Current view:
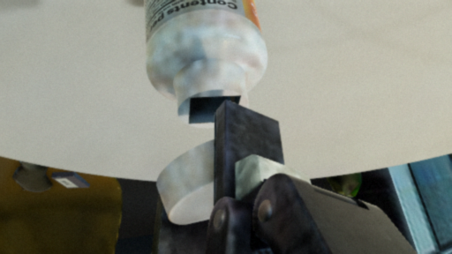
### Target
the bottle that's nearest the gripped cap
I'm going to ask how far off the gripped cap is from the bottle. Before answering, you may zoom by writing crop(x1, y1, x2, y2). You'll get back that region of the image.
crop(80, 0, 320, 240)
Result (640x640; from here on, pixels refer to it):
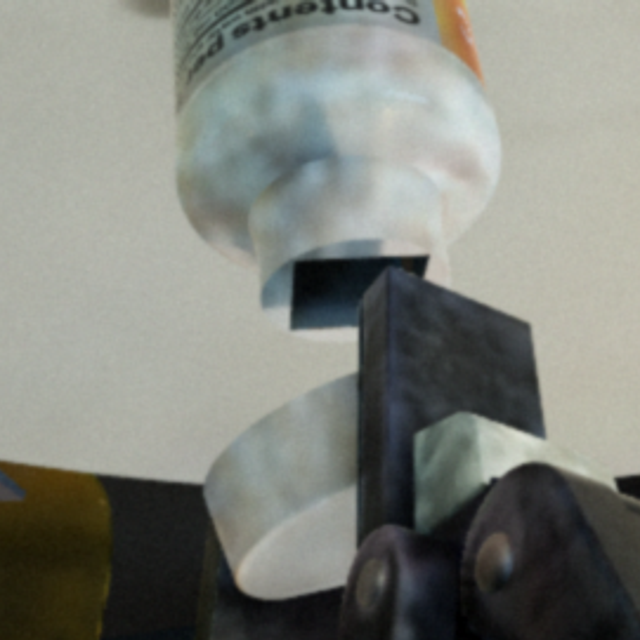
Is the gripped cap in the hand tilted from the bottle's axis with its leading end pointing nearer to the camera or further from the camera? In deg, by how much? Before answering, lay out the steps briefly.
If it were straight, the gripped cap would be seen about 66° from end-on
It's seen about 68° from end-on
Its tail end leans 68 - 66 = 2° further from the camera, so its leading end points nearer to the camera
So: Nearer, 2 deg
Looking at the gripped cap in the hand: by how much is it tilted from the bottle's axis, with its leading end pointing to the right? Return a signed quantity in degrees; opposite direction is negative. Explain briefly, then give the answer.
Leading end at [345, 443]
10 mm back along its center line: [375, 509]
If it were straight, that would be at [354, 514]
The difference has a component of 21.4 px to the right
At about 7.82 px/mm, that's 21.4 / 7.82 = 2.7 mm
Its tail end leans asin(2.7 / 10) = 16° that way, so its leading end points to the left
So: -16
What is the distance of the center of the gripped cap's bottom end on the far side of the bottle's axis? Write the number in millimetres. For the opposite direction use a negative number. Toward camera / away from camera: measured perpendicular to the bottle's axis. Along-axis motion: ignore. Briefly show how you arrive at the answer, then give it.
Leading end at [345, 443], bottle at [356, 294]
Gap along the axis ≈ 32.7 mm
Pushed straight on, it lands at [321, 241]
Its miss has a component of 56.7 px nearer to the camera
Scale that way ≈ 3.55 px/mm
Offset = 56.7 / 3.55 = 16.0 mm
So: -16.0
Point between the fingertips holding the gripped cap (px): [358, 399]
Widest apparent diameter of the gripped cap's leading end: 299 px
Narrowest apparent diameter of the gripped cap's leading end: 111 px
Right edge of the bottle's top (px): [452, 282]
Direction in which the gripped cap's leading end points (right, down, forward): [-0.40, -0.81, 0.44]
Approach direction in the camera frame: [-0.13, -0.86, 0.49]
